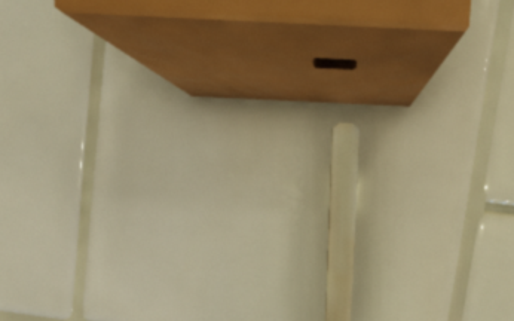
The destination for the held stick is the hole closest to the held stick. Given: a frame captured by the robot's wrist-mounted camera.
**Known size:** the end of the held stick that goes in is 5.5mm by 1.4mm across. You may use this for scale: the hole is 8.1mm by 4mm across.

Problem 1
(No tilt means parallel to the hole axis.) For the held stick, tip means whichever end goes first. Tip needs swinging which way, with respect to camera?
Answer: Away from the camera.
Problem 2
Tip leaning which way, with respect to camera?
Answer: Toward the camera.
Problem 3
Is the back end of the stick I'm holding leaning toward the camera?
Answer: No.
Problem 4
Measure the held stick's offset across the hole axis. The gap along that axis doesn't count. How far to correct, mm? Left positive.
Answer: 2.6 mm
